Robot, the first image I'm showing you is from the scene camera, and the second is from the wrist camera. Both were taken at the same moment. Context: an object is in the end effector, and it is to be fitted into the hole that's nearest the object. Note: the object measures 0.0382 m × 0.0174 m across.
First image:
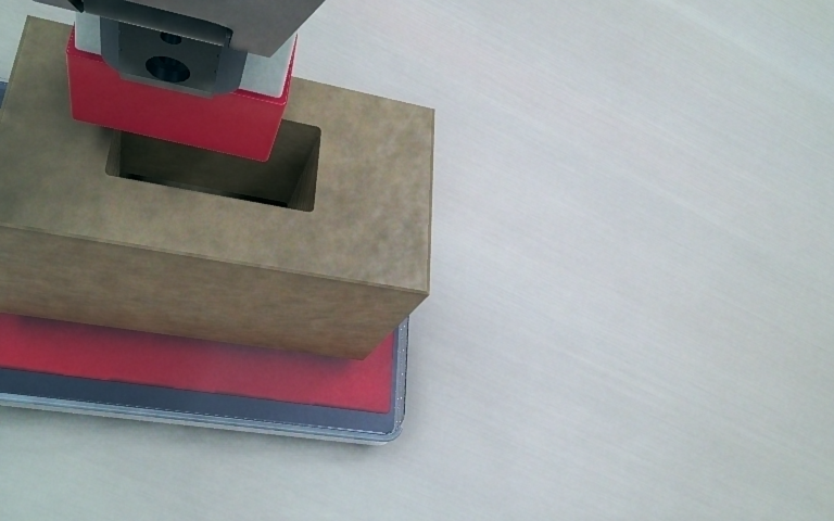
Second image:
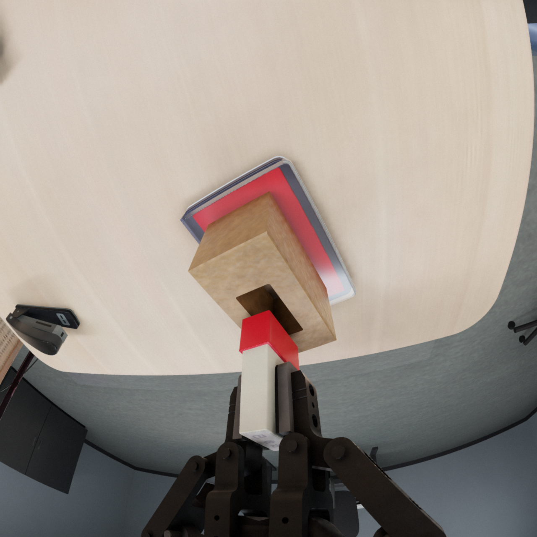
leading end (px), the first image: [180, 105]
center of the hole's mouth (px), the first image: [219, 149]
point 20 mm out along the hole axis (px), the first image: [232, 97]
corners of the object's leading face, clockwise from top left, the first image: [91, 47], [279, 93], [267, 163], [70, 119]
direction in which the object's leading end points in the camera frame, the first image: [-0.32, 0.37, 0.87]
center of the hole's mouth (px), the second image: [271, 314]
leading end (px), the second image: [271, 334]
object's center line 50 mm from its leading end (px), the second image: [271, 413]
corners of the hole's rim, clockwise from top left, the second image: [235, 297], [269, 283], [303, 329], [272, 340]
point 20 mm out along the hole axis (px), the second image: [270, 342]
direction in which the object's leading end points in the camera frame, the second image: [0.01, -0.60, 0.80]
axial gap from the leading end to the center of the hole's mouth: 6 mm
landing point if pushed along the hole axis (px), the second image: [271, 326]
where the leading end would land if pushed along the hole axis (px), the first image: [177, 120]

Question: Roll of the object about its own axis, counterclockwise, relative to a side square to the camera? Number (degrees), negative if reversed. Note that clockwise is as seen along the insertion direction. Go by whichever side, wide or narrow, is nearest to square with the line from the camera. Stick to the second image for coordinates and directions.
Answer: 28

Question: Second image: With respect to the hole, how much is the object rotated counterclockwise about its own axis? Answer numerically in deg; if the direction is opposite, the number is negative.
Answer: -2

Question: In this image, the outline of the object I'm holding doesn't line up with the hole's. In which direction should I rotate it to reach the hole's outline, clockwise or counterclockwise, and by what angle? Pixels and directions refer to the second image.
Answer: Counterclockwise, 2°.

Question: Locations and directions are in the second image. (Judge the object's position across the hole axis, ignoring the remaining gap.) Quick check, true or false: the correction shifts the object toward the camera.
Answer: True

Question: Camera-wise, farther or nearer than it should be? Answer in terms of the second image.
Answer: Farther

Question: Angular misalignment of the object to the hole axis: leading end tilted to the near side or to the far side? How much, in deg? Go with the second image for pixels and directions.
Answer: 0 deg
